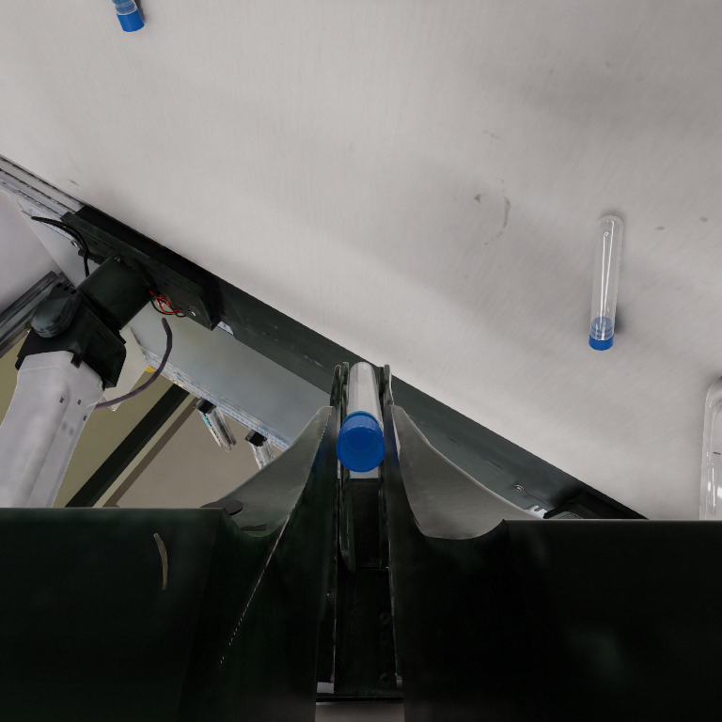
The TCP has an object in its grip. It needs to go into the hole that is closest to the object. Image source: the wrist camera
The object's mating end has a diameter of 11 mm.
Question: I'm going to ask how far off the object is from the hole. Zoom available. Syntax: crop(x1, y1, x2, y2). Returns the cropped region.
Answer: crop(300, 360, 430, 490)
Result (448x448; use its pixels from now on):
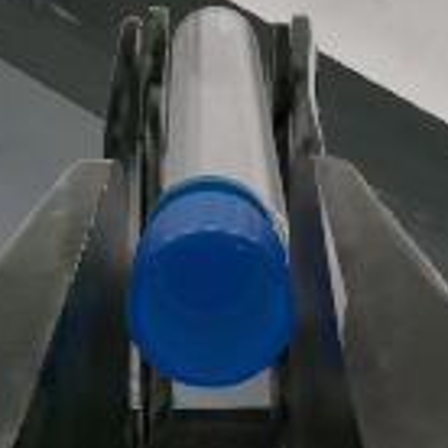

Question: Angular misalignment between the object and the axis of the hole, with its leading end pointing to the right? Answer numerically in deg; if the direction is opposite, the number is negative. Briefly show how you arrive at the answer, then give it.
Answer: Leading end at (209, 230)
10 mm back along its center line: (210, 276)
If it were straight, that would be at (210, 276)
The difference has a component of 0.8 px to the left
At about 12.57 px/mm, that's 0.8 / 12.57 = 0.1 mm
Its back end leans asin(0.1 / 10) = 1° that way, so its leading end points to the right
Answer: 1

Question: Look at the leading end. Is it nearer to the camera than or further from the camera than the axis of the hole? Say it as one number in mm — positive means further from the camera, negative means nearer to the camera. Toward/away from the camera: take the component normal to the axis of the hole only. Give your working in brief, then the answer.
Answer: Leading end at (209, 230), hole at (227, 249)
Gap along the axis ≈ 11.5 mm
Pushed straight in, it lands at (207, 184)
Its miss has a component of 66.3 px nearer to the camera
Scale that way ≈ 10.2 px/mm
Offset = 66.3 / 10.2 = 6.5 mm
Answer: -6.5

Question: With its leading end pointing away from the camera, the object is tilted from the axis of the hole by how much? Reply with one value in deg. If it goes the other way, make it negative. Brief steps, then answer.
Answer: Leading end at (209, 230)
10 mm back along its center line: (210, 276)
If it were straight, that would be at (210, 276)
The difference has a component of 0.0 px further from the camera
At about 11.74 px/mm, that's 0.0 / 11.74 = 0.0 mm
Its back end leans asin(0.0 / 10) = 0° that way
Answer: 0

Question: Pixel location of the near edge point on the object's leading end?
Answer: (206, 169)

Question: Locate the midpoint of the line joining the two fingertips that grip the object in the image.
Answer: (213, 140)

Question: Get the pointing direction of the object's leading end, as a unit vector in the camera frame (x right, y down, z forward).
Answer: [-0.01, -0.24, 0.97]

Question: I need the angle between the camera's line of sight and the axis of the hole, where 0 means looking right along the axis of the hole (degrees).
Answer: 22°

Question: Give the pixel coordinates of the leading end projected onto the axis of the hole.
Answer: (230, 300)

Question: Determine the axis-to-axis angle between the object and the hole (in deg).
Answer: 0°
